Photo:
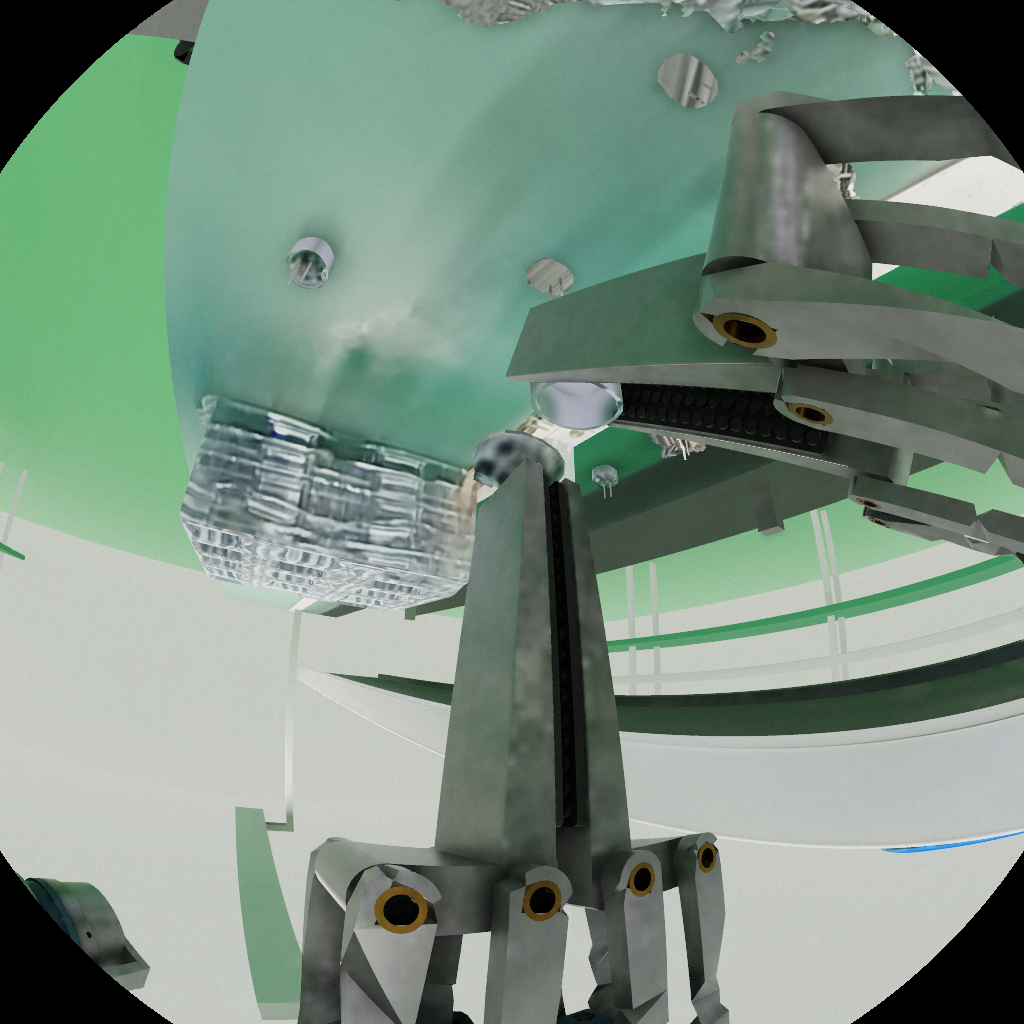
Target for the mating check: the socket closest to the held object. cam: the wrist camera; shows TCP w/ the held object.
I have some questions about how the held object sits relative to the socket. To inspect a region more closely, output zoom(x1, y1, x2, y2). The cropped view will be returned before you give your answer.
zoom(320, 240, 690, 610)
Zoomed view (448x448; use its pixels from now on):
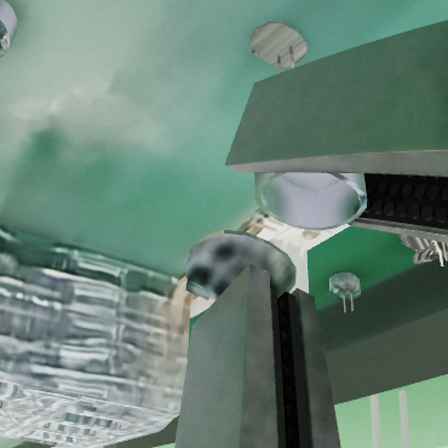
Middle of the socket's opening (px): (312, 200)
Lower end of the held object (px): (240, 270)
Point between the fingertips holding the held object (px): (251, 322)
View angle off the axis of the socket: 54°
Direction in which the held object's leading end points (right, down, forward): [0.02, -0.78, 0.63]
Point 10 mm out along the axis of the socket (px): (315, 236)
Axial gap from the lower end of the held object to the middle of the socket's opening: 19 mm
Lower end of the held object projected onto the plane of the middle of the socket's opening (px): (242, 197)
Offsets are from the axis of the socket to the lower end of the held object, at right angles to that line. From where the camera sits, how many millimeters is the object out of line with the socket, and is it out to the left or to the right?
16 mm, to the left
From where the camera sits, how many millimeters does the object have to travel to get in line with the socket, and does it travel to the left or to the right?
16 mm, to the right
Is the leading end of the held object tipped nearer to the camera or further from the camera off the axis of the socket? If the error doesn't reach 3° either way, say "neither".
Further
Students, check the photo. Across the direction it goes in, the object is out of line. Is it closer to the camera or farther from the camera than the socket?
Closer
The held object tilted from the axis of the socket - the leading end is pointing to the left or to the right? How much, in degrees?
1° left
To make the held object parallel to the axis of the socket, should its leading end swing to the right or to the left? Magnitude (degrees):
1° right
